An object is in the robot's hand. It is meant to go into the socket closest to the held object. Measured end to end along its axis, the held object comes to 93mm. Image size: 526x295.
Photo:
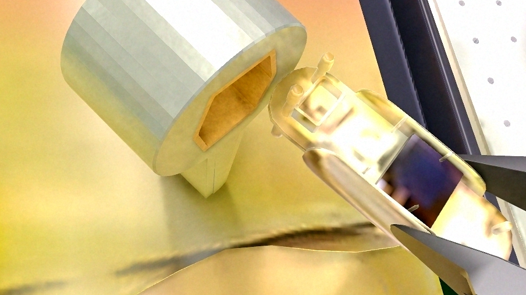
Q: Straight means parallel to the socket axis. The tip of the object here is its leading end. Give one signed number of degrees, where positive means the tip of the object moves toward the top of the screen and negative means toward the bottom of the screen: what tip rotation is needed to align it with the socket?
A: 5
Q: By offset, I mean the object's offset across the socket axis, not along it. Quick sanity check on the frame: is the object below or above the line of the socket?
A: Above
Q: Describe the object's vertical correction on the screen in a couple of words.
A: Move it down
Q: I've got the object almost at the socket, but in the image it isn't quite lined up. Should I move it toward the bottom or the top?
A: bottom
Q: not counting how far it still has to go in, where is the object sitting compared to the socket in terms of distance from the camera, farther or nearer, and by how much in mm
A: farther, 13.8 mm
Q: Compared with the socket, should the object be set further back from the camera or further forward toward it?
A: Further forward
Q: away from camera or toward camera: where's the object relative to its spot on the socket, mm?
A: away from camera, 13.8 mm
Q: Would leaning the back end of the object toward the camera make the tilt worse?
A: No
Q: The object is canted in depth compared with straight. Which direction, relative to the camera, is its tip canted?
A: Toward the camera
